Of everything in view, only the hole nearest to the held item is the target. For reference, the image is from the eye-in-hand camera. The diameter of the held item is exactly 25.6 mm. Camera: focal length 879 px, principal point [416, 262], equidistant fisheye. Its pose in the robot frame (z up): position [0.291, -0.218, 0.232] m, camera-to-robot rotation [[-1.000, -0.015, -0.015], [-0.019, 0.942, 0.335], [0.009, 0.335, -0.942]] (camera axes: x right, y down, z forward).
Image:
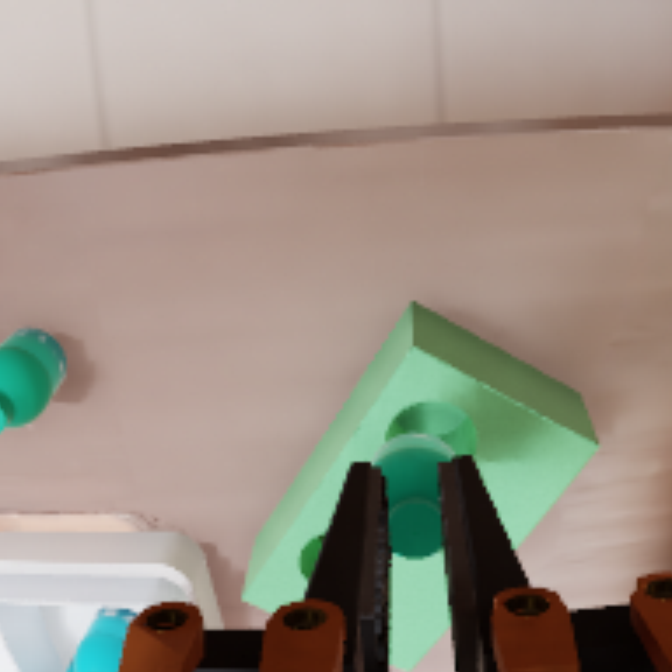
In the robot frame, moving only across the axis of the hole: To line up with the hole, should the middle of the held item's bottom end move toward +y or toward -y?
+y
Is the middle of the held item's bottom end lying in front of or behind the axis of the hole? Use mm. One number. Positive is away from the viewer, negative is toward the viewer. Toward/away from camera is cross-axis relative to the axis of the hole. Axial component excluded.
-8
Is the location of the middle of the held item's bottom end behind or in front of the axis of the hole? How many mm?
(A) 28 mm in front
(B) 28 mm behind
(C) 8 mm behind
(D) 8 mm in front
D
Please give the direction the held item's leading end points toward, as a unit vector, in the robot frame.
[-0.01, 0.29, -0.96]
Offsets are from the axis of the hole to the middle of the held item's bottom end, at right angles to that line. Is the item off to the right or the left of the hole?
It's off to the left.
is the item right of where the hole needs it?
no
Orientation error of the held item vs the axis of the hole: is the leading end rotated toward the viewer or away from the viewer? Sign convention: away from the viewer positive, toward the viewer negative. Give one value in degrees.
17
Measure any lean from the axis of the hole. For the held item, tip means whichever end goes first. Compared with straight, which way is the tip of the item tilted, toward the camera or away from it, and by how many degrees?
Away from the camera, 17°
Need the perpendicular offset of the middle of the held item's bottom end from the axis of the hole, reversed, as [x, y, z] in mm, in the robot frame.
[-5.0, 7.7, 0.0]
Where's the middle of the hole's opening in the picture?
[431, 441]
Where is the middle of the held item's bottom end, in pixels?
[415, 476]
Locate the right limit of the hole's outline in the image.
[477, 439]
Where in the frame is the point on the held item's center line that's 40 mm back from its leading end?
[415, 530]
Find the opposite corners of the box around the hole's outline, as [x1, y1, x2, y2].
[385, 401, 477, 479]
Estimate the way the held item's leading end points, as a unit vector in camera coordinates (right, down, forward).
[-0.01, -0.05, 1.00]
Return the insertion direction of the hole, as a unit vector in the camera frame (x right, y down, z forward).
[-0.01, -0.34, 0.94]
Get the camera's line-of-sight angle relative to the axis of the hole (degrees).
31°
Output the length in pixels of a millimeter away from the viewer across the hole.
3.0
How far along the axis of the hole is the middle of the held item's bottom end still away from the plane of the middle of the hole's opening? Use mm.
30 mm
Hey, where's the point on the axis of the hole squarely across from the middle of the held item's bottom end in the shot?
[434, 501]
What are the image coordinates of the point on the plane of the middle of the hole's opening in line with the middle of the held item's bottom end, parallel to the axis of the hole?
[414, 417]
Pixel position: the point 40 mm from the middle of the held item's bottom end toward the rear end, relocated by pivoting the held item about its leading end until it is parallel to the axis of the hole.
[416, 578]
